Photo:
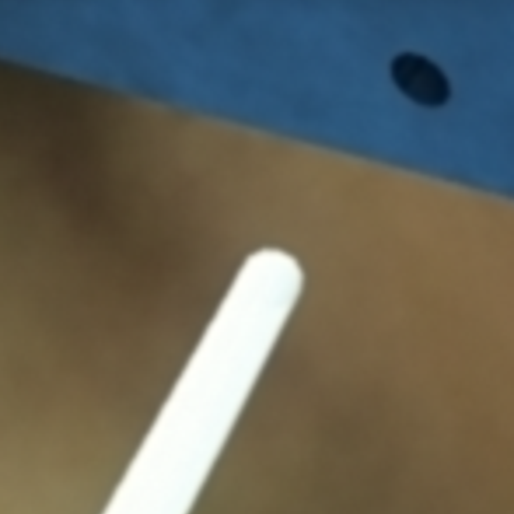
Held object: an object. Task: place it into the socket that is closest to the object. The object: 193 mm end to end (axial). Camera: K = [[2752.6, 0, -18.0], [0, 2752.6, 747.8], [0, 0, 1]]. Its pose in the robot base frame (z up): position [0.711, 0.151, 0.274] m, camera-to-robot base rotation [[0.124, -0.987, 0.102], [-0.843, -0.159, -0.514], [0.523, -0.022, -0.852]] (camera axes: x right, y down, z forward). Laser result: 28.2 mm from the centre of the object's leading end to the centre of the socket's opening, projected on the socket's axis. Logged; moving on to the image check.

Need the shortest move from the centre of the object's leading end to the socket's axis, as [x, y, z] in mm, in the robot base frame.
[0.3, 0.4, 0.2]
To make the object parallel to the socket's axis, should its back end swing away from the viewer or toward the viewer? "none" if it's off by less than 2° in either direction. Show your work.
If it were straight, the object would be seen about 57° from end-on
It's seen about 24° from end-on
Its back end leans 57 - 24 = 33° toward the viewer, so its leading end points away from the viewer
Final answer: away
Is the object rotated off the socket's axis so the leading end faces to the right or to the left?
left
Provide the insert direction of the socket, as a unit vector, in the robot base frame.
[0.84, -0.54, 0.00]
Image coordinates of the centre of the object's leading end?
(271, 279)
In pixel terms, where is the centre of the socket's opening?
(420, 80)
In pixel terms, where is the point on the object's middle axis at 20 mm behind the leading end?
(226, 363)
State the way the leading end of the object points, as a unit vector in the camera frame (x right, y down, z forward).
[0.28, -0.51, 0.81]
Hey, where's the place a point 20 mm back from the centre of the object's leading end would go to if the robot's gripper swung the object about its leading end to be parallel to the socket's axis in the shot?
(157, 427)
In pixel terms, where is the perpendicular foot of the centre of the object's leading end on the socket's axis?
(269, 275)
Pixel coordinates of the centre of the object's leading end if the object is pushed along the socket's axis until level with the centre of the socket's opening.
(421, 84)
